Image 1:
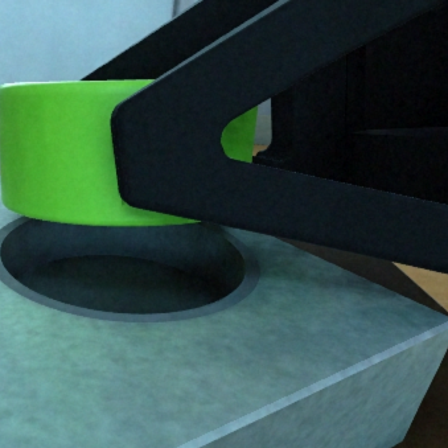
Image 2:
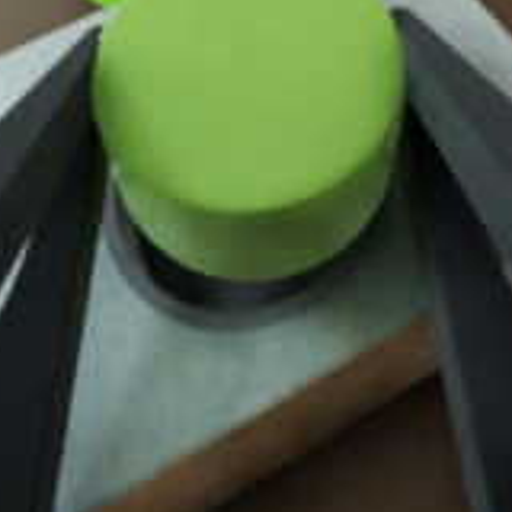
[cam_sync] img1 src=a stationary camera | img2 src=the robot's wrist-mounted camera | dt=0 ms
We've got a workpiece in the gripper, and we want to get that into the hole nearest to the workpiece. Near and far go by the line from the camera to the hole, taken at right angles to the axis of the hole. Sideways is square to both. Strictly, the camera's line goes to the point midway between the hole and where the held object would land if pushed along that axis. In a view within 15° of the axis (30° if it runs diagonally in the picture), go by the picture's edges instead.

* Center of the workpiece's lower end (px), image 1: (121, 200)
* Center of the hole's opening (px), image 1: (121, 250)
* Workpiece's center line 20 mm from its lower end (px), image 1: (124, 93)
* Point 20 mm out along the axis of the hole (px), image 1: (130, 152)
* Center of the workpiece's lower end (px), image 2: (253, 125)
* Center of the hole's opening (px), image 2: (242, 152)
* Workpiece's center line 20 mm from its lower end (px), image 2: (247, 55)
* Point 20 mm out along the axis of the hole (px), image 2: (215, 92)
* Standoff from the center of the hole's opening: 9 mm
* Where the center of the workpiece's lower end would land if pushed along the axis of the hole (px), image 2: (264, 151)
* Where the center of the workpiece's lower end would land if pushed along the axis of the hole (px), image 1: (117, 242)
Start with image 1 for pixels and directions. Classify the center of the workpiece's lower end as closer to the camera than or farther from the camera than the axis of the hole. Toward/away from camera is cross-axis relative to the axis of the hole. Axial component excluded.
Farther
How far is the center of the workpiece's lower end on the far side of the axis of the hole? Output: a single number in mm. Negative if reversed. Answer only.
+4
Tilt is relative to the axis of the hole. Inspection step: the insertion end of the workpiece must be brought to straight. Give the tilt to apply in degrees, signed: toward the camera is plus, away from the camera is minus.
-9°
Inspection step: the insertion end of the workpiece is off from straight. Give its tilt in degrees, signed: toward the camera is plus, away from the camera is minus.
9°
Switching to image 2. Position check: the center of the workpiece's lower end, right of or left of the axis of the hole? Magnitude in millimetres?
Right, 4 mm
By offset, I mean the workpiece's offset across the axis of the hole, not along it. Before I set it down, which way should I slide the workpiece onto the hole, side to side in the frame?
Left
